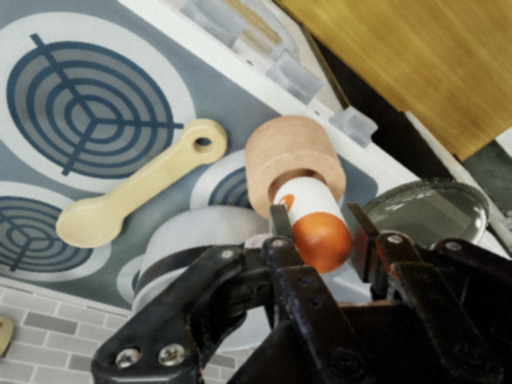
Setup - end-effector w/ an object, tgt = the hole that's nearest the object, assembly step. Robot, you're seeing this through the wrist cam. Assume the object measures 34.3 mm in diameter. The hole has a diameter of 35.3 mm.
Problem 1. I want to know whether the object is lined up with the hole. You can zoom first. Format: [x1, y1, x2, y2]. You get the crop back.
[200, 160, 400, 360]
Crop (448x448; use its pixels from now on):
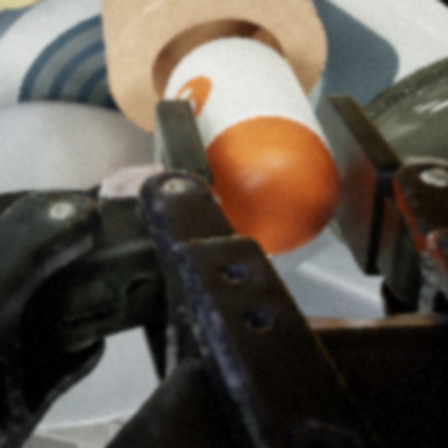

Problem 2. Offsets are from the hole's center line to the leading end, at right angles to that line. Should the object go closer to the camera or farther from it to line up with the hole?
Closer

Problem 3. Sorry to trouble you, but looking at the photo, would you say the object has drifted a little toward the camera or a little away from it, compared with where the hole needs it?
away

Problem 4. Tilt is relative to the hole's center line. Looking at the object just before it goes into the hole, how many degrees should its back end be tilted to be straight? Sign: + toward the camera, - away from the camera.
-23.6°
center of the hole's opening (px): [217, 70]
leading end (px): [229, 98]
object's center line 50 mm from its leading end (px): [269, 190]
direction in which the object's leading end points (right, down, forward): [-0.03, -0.33, 0.94]
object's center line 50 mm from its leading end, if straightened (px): [272, 264]
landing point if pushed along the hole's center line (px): [224, 78]
